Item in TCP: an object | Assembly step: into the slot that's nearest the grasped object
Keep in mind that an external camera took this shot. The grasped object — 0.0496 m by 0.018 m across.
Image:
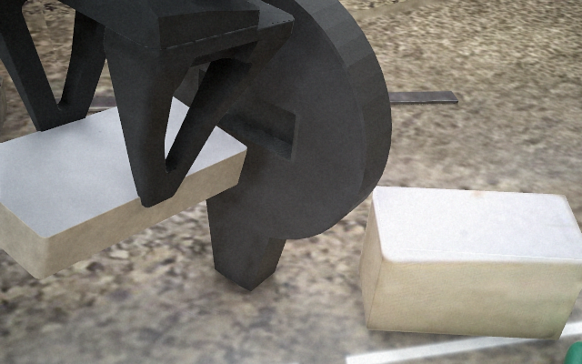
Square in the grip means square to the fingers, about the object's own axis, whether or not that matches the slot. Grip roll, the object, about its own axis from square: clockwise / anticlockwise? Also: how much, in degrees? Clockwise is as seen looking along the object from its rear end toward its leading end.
5° clockwise
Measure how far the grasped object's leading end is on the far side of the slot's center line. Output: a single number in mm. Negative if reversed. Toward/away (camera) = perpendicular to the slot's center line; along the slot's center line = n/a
1.6
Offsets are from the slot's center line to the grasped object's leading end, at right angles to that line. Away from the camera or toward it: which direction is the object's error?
Away from the camera.
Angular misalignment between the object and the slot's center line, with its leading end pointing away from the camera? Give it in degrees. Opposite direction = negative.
5
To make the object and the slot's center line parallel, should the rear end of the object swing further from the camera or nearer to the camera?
Further
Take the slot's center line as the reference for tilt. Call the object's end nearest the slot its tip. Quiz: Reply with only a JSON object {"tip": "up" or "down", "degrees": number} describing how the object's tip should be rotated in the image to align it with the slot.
{"tip": "up", "degrees": 6}
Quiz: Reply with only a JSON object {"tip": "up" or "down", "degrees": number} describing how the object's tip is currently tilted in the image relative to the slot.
{"tip": "down", "degrees": 6}
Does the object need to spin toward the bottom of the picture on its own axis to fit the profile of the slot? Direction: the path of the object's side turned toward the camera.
No
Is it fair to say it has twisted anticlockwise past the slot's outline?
No
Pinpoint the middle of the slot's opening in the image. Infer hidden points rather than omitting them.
[244, 114]
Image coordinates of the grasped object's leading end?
[202, 136]
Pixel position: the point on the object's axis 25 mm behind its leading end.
[160, 153]
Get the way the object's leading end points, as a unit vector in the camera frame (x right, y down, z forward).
[0.59, -0.31, 0.74]
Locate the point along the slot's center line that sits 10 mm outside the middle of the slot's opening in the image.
[229, 122]
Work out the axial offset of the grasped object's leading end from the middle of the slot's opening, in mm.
26.1
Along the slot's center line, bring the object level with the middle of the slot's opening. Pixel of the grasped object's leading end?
[241, 114]
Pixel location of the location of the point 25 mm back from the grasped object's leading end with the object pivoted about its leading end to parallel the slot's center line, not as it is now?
[160, 160]
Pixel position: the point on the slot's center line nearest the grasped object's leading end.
[204, 136]
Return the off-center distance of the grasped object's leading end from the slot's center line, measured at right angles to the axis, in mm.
1.6
